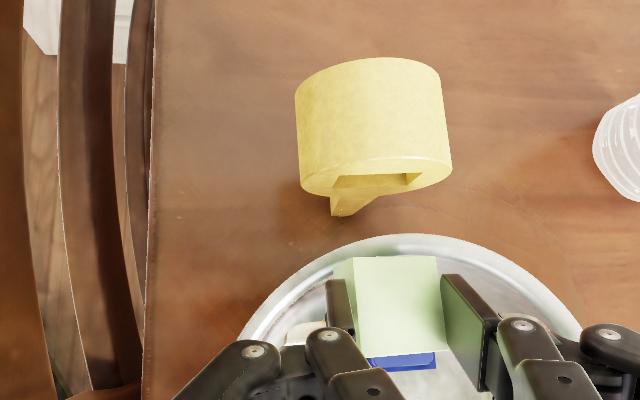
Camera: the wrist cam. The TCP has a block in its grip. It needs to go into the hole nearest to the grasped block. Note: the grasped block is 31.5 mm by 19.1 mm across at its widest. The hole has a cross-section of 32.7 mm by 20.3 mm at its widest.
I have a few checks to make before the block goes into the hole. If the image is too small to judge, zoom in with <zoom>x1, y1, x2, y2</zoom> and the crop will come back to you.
<zoom>250, 50, 530, 330</zoom>
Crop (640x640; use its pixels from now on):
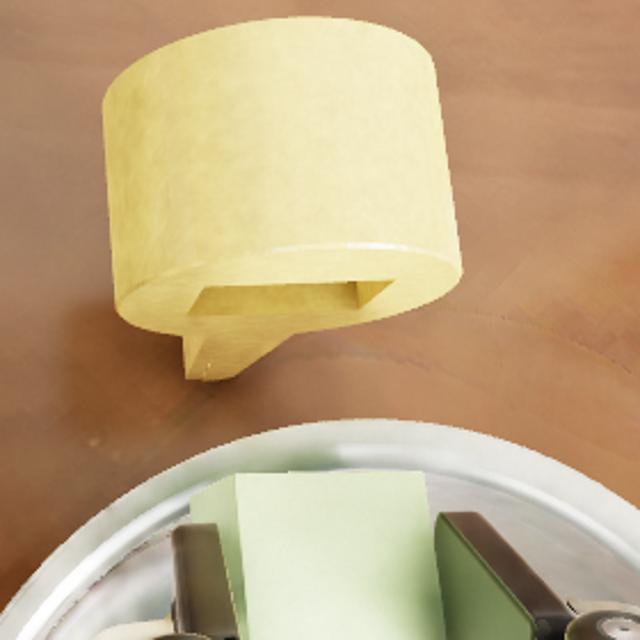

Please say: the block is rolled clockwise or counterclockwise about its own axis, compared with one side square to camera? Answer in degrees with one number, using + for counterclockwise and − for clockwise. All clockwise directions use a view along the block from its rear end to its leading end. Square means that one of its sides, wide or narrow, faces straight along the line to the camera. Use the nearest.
-27

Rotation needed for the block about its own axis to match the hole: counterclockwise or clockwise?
counterclockwise

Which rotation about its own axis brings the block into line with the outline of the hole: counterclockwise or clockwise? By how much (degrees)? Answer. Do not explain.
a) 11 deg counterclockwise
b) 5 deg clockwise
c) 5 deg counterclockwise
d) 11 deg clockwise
a

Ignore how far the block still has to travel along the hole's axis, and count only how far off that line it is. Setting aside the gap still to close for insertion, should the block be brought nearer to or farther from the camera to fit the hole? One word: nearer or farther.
farther

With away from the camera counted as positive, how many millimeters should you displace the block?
12.7 mm

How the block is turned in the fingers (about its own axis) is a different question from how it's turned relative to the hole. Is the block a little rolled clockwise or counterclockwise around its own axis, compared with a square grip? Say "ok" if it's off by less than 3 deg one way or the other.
clockwise

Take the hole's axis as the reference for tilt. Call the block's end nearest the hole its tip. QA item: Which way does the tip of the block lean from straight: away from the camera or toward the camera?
The tip leans 4° away from the camera.

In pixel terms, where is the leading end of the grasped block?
[304, 483]

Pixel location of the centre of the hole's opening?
[286, 299]

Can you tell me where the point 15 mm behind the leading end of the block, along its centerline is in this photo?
[314, 581]

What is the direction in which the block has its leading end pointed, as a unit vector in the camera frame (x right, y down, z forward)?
[-0.07, -0.96, 0.29]

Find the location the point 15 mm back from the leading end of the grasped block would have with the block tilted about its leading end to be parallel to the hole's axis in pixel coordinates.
[314, 581]

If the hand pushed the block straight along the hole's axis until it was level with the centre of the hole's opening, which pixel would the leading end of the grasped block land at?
[283, 280]

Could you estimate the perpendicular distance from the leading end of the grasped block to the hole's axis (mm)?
12.7 mm
